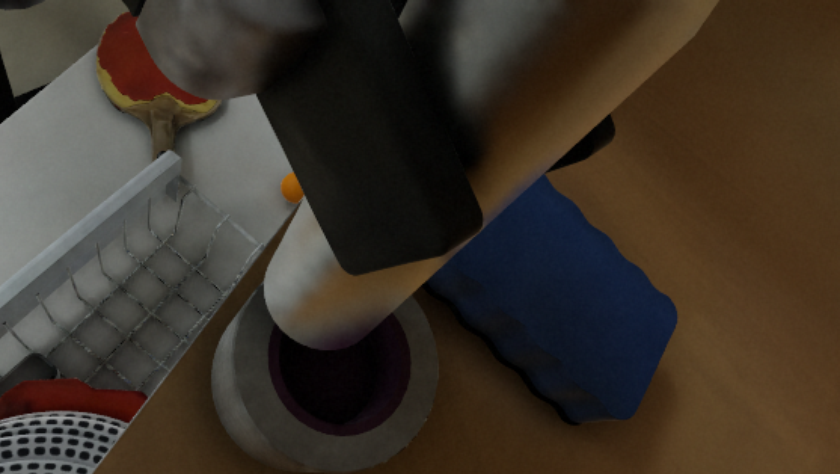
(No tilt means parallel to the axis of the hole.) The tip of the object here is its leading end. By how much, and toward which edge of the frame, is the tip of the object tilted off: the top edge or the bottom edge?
9° toward the bottom edge
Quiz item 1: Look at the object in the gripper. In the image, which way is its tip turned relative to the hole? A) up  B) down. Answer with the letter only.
B
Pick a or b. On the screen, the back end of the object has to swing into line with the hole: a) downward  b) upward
a
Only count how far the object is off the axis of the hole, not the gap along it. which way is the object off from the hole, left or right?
left
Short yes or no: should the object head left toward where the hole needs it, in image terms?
No
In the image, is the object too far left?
Yes
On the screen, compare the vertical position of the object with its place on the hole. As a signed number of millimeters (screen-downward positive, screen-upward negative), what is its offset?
-11.1 mm
